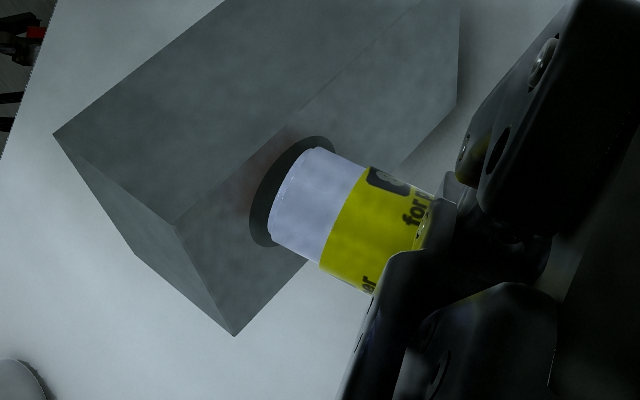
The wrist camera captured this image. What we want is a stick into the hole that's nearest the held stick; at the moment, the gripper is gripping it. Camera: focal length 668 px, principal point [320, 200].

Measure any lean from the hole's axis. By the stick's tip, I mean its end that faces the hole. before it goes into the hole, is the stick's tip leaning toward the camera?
yes
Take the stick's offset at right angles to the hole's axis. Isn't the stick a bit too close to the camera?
Yes
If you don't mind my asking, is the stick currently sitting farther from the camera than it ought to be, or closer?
closer
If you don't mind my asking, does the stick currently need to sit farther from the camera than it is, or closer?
farther
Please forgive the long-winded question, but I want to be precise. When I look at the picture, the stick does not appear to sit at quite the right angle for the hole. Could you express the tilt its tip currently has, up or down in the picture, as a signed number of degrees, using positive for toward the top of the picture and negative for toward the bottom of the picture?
-6°
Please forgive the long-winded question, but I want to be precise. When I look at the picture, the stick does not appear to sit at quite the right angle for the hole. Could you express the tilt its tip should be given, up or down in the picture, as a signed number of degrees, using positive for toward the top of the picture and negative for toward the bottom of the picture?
+6°
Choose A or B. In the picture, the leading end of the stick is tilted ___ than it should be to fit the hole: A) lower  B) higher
A
